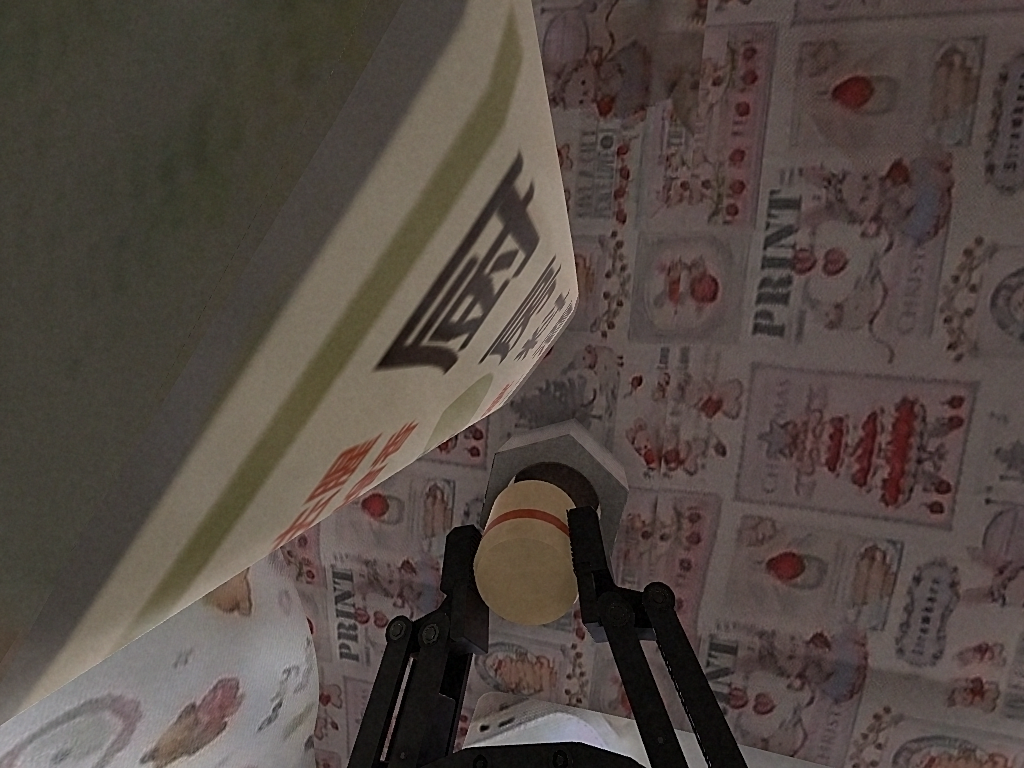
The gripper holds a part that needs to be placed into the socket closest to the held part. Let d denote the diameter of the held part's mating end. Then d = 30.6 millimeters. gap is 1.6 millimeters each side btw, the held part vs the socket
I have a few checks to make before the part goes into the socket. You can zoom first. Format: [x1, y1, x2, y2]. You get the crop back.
[420, 390, 670, 640]
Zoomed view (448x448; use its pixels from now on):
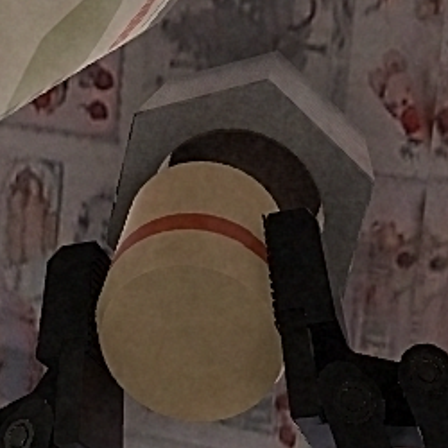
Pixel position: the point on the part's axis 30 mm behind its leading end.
(189, 341)
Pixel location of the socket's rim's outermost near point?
(261, 133)
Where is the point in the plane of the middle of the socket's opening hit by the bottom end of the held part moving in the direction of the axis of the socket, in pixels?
(207, 226)
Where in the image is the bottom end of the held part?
(205, 232)
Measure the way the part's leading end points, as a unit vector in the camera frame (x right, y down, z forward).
[0.13, -0.25, 0.96]
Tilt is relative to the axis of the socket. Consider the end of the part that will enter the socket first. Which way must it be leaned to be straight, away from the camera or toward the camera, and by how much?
Away from the camera, 9°
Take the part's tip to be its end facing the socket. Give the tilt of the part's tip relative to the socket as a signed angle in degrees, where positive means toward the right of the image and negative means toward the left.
-7°
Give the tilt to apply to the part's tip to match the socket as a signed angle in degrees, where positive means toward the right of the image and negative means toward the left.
+7°
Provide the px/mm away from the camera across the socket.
5.0
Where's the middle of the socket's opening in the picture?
(234, 214)
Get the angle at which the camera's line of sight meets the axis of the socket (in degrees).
21°
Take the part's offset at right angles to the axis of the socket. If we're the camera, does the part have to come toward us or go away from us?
toward us
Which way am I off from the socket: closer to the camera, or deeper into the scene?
Deeper into the scene.
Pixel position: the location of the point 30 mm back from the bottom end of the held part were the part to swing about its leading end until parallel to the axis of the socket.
(177, 306)
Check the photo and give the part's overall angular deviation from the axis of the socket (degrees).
11°
